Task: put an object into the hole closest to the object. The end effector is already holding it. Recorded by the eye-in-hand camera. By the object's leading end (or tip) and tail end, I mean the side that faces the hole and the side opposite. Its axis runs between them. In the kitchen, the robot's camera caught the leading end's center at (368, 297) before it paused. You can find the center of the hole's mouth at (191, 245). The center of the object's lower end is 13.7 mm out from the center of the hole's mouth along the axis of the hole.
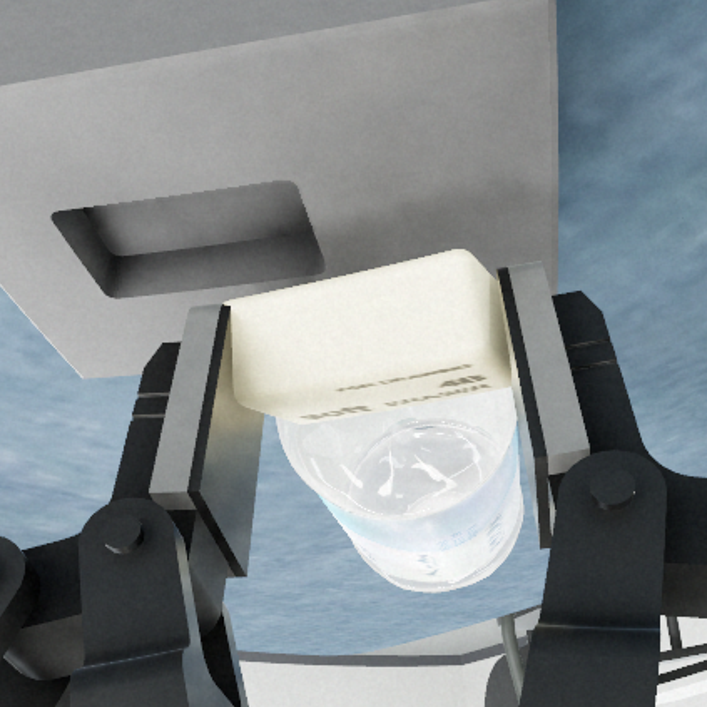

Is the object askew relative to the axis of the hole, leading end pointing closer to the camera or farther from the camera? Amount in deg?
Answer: Closer, 12.3°

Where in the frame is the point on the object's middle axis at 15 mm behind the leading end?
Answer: (377, 390)

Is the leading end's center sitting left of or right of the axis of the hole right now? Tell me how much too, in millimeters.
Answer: Right, 28.2 mm

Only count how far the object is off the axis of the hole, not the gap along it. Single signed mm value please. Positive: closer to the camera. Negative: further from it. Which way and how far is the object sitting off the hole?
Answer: 5.4

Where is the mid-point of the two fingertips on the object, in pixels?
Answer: (374, 353)

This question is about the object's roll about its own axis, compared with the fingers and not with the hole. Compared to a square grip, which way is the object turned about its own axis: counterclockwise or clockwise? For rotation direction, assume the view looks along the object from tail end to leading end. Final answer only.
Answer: Counterclockwise

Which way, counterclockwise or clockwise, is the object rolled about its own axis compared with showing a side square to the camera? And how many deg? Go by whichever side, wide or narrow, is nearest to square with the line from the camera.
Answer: Counterclockwise, 20.7°

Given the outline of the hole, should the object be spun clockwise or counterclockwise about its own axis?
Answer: Clockwise

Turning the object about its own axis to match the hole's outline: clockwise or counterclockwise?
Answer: Clockwise

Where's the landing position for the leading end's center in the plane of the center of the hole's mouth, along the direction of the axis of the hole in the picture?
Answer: (361, 226)
